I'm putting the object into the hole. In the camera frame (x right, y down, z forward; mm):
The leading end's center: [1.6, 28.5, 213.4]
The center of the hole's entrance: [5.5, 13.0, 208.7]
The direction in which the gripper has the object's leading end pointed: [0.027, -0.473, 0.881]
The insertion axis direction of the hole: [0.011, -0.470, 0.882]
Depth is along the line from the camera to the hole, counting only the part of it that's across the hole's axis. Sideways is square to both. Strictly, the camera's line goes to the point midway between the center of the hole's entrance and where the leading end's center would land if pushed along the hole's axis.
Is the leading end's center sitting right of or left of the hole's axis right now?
Left

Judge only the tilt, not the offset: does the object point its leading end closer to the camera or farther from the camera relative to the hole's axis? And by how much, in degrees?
0°

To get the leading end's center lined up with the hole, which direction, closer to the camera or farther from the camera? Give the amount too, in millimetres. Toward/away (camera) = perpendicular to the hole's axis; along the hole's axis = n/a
15.8 mm closer

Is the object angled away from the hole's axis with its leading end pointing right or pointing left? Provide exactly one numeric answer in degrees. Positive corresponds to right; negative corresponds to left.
1
